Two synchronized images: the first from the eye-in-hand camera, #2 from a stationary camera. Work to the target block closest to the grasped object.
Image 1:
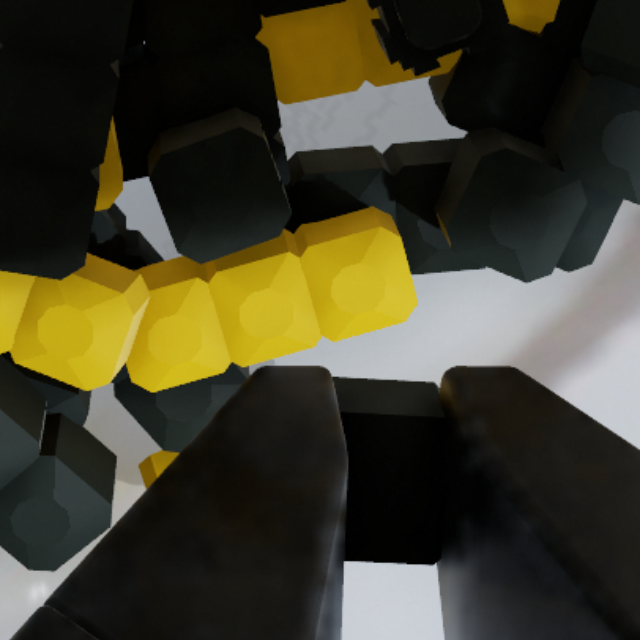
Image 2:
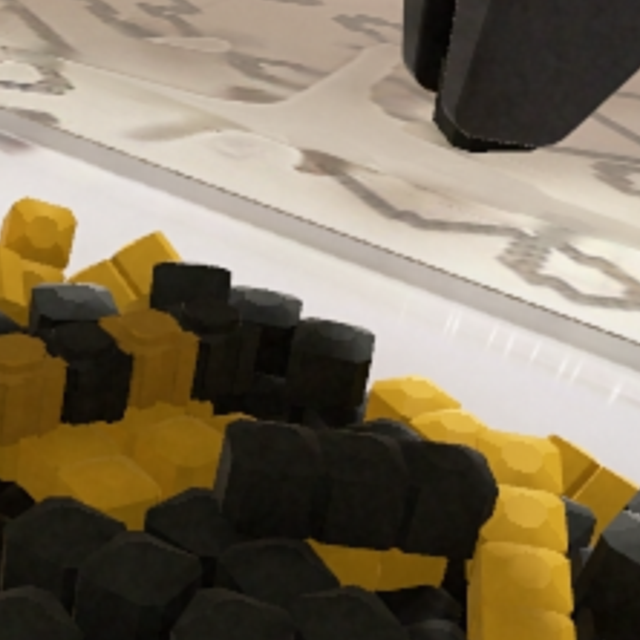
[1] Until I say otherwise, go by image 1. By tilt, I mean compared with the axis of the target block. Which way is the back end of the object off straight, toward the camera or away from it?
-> Toward the camera, by 4°.
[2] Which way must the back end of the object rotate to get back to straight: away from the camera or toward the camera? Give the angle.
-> Away from the camera, 4°
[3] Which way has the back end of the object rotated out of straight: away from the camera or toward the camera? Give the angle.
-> Toward the camera, 4°
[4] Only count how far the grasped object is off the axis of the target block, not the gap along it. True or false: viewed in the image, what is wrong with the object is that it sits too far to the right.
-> True
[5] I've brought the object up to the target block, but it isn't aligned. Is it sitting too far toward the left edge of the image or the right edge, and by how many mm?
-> The right edge, 4.4 mm
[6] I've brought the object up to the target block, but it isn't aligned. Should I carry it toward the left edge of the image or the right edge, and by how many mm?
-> The left edge, 4.4 mm
